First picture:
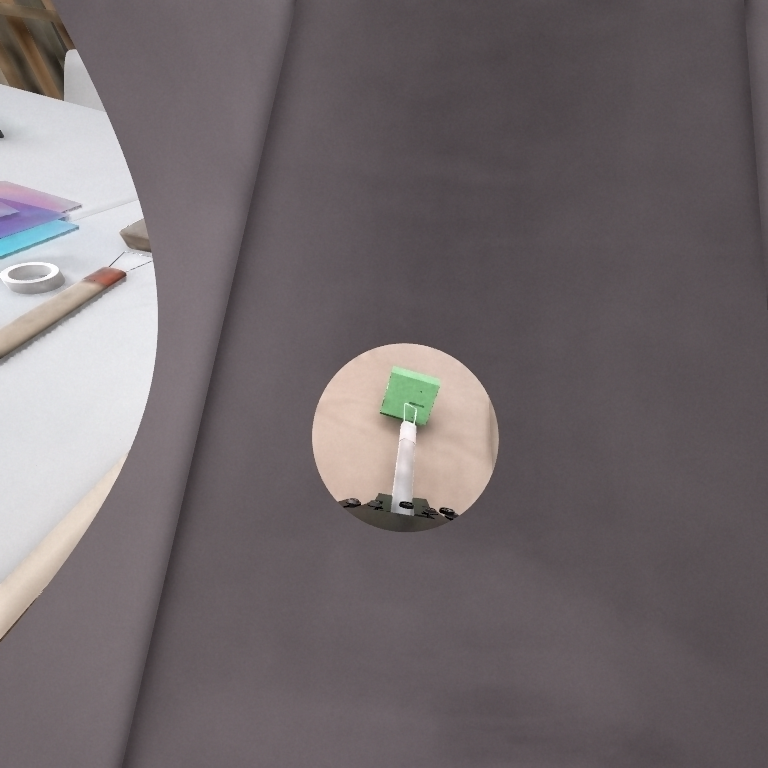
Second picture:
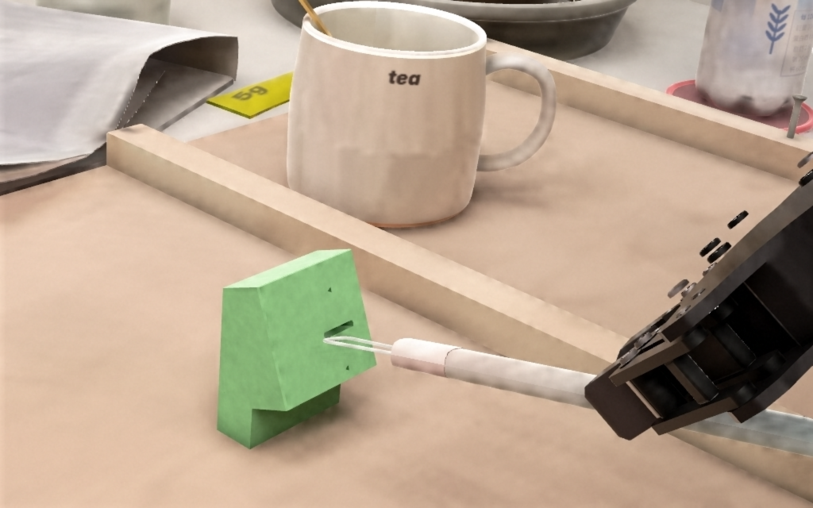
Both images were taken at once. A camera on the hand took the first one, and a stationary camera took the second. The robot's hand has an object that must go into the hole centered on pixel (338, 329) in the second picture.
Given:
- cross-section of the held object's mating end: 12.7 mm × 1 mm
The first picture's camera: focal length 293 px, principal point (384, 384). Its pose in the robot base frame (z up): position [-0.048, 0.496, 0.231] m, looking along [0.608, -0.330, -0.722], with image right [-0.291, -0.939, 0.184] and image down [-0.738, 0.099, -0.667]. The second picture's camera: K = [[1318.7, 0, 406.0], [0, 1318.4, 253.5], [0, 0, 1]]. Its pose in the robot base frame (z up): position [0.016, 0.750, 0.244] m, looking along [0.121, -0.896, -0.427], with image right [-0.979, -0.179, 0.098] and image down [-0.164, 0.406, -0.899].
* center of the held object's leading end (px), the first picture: (410, 405)

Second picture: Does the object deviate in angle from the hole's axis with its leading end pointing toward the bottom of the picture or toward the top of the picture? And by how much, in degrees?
up, 8°
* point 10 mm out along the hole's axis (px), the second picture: (361, 329)

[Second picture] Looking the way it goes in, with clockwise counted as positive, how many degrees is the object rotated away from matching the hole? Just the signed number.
+14
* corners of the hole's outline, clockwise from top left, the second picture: (323, 333), (352, 319), (354, 325), (324, 339)
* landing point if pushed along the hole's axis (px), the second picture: (329, 338)
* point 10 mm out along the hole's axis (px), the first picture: (416, 410)

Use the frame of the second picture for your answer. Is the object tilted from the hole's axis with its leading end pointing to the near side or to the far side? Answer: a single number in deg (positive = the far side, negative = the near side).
-5

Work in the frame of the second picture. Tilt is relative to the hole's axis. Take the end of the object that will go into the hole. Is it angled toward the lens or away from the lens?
Toward the lens
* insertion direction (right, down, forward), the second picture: [-0.74, 0.03, 0.67]
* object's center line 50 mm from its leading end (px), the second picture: (461, 365)
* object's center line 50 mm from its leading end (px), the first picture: (406, 446)
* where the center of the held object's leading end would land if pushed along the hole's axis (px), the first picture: (410, 404)

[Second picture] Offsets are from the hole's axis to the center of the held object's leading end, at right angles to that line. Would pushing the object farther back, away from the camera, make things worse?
No

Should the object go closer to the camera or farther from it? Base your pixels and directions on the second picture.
Farther

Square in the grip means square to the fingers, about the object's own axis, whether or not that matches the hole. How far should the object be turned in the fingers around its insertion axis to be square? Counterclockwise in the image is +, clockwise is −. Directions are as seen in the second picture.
25°

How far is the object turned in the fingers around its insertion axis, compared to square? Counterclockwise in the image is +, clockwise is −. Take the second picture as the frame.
-25°
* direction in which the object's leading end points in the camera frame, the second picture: [-0.79, -0.12, 0.61]
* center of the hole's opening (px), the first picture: (416, 404)

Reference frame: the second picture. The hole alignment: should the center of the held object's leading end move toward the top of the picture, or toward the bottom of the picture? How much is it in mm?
up, 2.9 mm
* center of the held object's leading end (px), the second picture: (332, 338)
